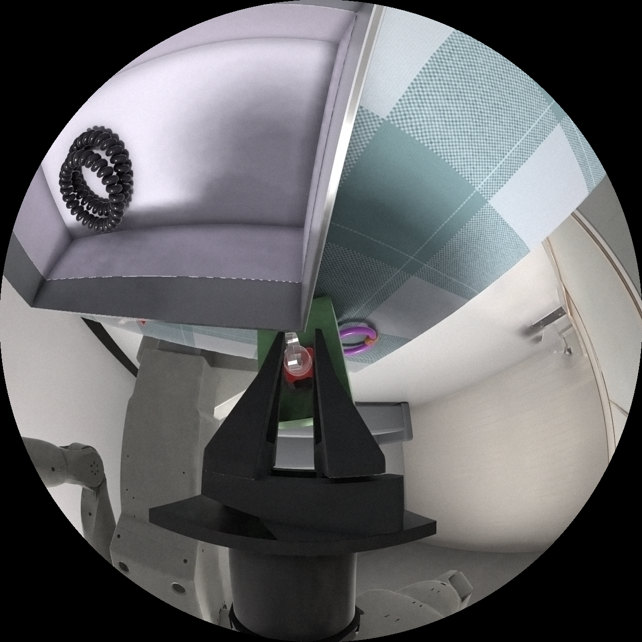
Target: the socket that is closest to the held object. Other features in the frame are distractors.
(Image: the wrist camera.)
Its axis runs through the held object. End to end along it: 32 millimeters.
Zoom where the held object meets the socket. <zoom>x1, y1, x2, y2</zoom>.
<zoom>250, 320, 350, 420</zoom>
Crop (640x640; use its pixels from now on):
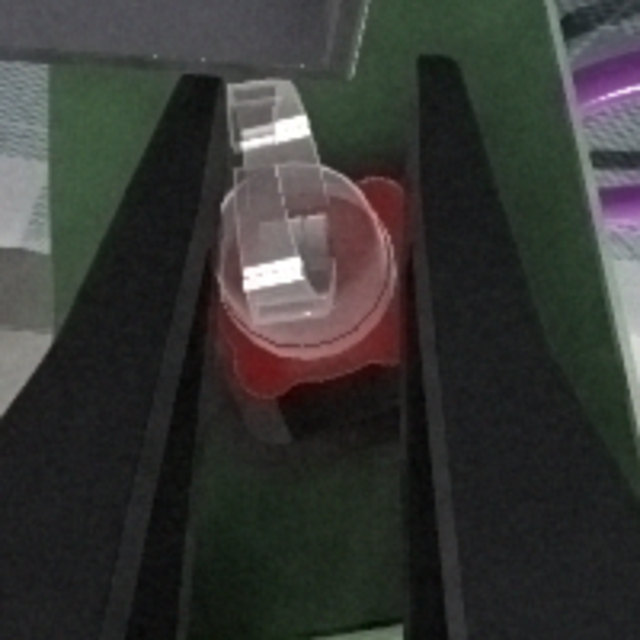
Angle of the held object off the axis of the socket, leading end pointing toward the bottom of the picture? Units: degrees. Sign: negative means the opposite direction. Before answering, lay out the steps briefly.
Leading end at [315, 285]
30 mm back along its center line: [259, 162]
If it were straight, that would be at [205, 151]
The difference has a component of 13.7 px toward the bottom of the picture
At about 11.52 px/mm, that's 13.7 / 11.52 = 1.2 mm
Its back end leans asin(1.2 / 30) = 2° that way, so its leading end points toward the top of the picture
Final answer: -2
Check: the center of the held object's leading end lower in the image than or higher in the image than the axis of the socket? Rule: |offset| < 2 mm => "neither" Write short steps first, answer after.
Leading end at [315, 285], socket at [331, 301]
Gap along the axis ≈ 4.2 mm
Pushed straight in, it lands at [327, 299]
Its miss has a component of 1.9 px toward the top of the picture
Scale that way ≈ 9.4 px/mm
Offset = 1.9 / 9.4 = 0.2 mm
Final answer: neither
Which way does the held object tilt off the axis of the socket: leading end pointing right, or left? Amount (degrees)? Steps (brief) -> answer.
Leading end at [315, 285]
30 mm back along its center line: [259, 162]
If it were straight, that would be at [205, 151]
The difference has a component of 54.4 px right
At about 11.93 px/mm, that's 54.4 / 11.93 = 4.6 mm
Its back end leans asin(4.6 / 30) = 9° that way, so its leading end points left
Final answer: left, 9°
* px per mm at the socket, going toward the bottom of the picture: 9.4
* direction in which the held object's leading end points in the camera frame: [0.06, 0.49, 0.87]
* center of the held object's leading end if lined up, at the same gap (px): [319, 286]
